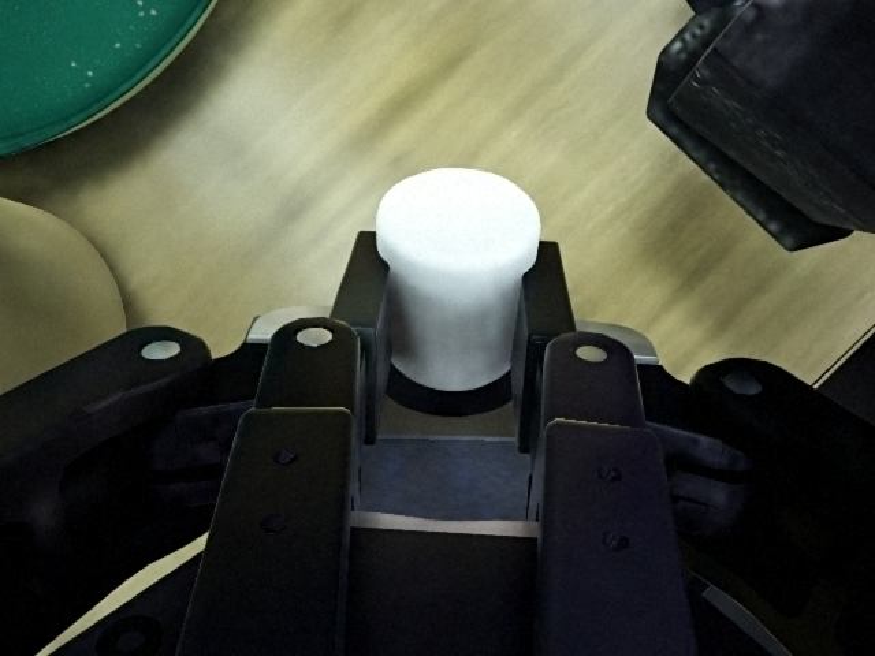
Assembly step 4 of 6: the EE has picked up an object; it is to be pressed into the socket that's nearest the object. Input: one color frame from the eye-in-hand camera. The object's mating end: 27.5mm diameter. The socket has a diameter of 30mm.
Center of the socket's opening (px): (449, 375)
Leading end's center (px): (451, 344)
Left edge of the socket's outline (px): (376, 371)
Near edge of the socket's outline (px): (446, 416)
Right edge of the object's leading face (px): (518, 347)
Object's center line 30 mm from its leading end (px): (458, 220)
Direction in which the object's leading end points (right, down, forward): [-0.02, 0.71, 0.70]
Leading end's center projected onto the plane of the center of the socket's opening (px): (449, 387)
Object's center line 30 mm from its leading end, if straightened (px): (458, 198)
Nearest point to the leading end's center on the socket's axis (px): (451, 333)
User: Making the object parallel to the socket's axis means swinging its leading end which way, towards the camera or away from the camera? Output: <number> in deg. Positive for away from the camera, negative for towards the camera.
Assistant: -16
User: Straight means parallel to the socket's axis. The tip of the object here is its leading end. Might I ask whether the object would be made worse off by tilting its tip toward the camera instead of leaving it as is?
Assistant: No
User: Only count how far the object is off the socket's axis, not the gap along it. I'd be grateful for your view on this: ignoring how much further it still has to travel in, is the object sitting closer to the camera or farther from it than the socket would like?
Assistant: closer
